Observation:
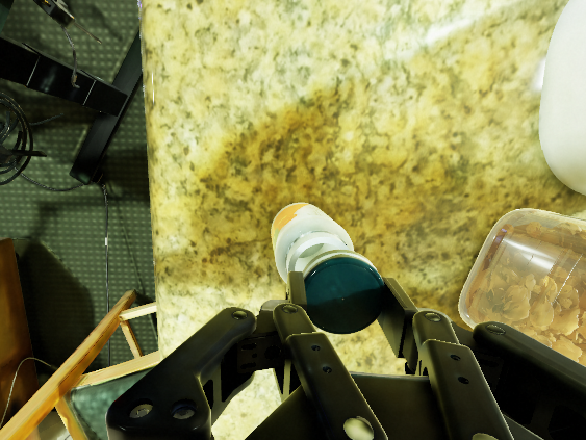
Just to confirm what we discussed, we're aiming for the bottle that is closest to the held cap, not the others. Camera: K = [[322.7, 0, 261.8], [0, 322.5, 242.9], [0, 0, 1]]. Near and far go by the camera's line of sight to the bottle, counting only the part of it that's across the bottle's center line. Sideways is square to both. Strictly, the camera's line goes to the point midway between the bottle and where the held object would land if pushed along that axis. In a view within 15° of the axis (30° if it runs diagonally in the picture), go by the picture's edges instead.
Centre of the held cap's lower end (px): (338,286)
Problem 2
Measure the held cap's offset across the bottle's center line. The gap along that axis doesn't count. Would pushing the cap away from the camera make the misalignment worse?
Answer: Yes
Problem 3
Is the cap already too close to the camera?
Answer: No
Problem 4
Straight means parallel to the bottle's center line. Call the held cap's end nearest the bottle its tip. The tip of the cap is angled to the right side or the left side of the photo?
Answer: It is angled to the right side.
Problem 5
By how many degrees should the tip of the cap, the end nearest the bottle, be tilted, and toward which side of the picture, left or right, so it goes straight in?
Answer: 5° to the left
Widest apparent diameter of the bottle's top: 68 px
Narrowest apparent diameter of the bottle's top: 63 px
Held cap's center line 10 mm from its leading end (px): (341,294)
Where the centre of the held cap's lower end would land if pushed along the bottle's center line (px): (331,274)
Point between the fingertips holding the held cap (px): (338,290)
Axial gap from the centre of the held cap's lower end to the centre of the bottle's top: 18.1 mm
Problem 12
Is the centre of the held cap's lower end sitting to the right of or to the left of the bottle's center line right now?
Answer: Right
